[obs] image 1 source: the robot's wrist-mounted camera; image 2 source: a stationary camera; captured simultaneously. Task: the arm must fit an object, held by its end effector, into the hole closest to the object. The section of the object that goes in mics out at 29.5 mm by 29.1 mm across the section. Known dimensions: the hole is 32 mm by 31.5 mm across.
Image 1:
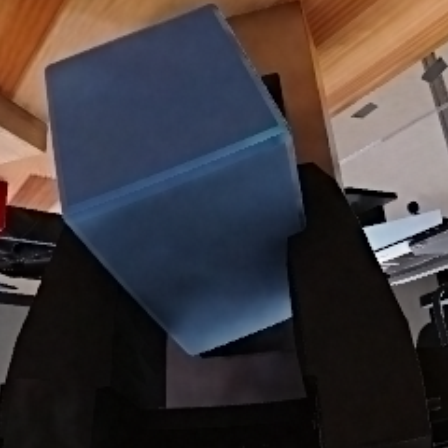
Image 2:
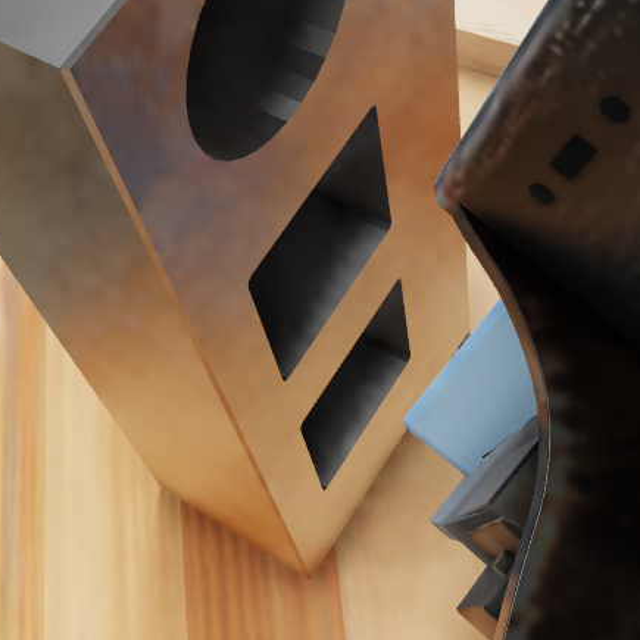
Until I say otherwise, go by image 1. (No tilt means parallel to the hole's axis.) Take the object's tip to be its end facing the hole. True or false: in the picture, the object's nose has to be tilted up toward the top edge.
True

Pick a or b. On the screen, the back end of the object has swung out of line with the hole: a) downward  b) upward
b

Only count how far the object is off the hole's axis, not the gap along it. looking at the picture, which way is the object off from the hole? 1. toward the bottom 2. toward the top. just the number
2

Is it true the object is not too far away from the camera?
Yes

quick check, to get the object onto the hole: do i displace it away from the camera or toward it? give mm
away from the camera, 1 mm

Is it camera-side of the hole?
Yes.

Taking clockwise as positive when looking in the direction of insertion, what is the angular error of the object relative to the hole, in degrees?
-18°

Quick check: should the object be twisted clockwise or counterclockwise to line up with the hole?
clockwise

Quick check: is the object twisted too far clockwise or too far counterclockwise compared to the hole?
counterclockwise
